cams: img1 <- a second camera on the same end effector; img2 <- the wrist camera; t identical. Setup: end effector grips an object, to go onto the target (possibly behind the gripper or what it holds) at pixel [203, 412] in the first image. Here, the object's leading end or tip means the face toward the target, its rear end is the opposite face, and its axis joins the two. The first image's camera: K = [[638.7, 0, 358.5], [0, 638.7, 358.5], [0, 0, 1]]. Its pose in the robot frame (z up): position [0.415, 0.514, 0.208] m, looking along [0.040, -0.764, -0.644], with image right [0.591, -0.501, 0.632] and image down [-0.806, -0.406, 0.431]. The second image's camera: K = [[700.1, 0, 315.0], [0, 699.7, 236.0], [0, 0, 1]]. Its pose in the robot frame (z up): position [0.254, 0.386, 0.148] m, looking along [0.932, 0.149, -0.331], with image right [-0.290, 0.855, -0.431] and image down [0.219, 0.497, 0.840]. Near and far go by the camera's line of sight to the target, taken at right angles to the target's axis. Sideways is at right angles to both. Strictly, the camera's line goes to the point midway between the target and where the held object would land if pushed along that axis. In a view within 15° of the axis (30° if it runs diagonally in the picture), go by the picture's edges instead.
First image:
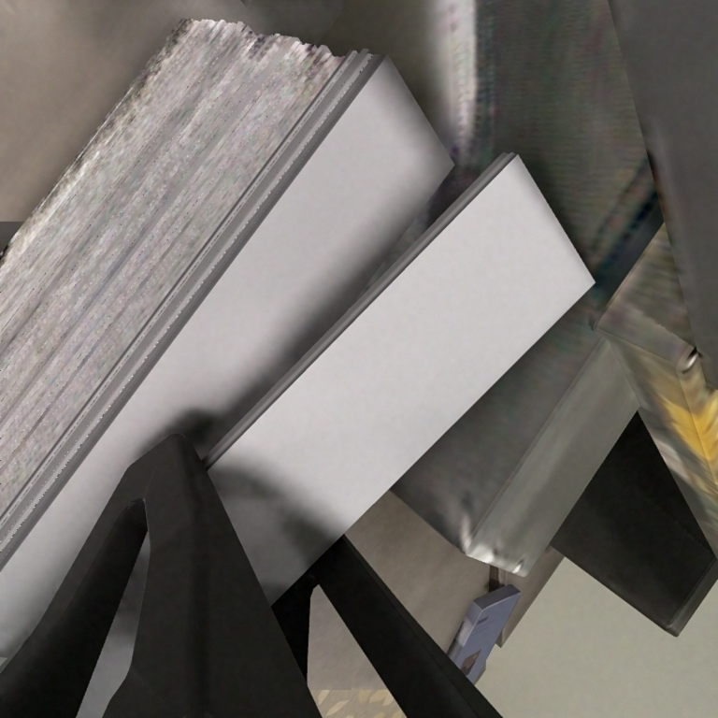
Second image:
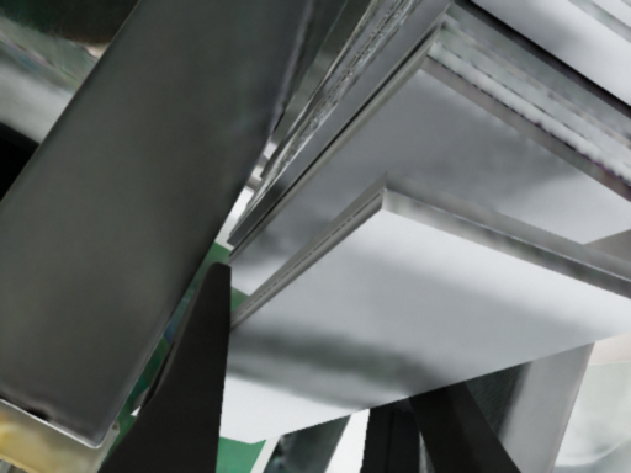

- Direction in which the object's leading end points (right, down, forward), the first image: [-0.40, -0.45, 0.80]
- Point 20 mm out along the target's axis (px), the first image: [250, 459]
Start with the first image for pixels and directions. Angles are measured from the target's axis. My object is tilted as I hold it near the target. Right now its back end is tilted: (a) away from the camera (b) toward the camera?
b
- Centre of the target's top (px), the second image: [354, 254]
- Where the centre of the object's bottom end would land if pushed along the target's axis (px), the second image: [346, 245]
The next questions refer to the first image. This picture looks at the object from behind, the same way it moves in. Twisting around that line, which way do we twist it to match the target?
Counterclockwise.
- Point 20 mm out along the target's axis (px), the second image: [313, 338]
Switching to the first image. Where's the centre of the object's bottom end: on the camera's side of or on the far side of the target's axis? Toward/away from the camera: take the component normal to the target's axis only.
Far side
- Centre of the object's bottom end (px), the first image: [273, 494]
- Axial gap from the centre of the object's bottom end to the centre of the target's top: 28 mm
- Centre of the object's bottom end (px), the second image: [286, 366]
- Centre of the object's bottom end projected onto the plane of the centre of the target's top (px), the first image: [206, 424]
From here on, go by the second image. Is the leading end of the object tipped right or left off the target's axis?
Left
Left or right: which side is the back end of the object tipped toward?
Right
